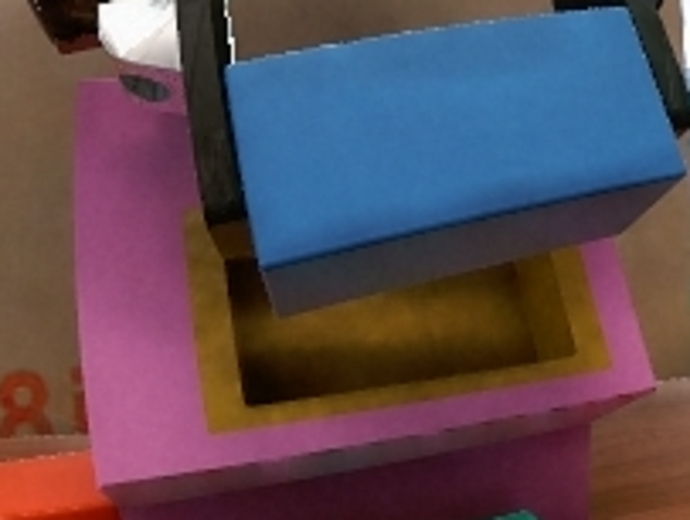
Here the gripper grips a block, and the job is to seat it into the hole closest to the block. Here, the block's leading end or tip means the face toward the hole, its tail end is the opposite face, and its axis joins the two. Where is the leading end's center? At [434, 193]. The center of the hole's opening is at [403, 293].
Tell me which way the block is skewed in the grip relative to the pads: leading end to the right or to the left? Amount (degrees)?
0.1° left
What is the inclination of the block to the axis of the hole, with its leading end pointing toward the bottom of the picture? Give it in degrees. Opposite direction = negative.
-8.2
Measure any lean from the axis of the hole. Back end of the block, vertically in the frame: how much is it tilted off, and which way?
8.2°, down
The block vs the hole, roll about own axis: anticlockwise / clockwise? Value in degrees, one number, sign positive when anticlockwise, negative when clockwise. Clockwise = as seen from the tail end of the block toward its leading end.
5.1
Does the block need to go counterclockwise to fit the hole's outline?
No
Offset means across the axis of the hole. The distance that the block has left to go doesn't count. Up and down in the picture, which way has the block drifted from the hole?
Up
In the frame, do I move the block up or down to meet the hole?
down
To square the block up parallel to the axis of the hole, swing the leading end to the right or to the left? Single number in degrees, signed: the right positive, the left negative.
-8.2
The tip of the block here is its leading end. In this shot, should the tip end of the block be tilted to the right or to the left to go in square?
It should be tilted to the left.
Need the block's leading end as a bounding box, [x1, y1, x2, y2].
[241, 89, 622, 321]
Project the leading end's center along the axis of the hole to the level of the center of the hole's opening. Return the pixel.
[403, 244]
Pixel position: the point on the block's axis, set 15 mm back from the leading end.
[447, 156]
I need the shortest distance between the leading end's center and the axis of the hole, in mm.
10
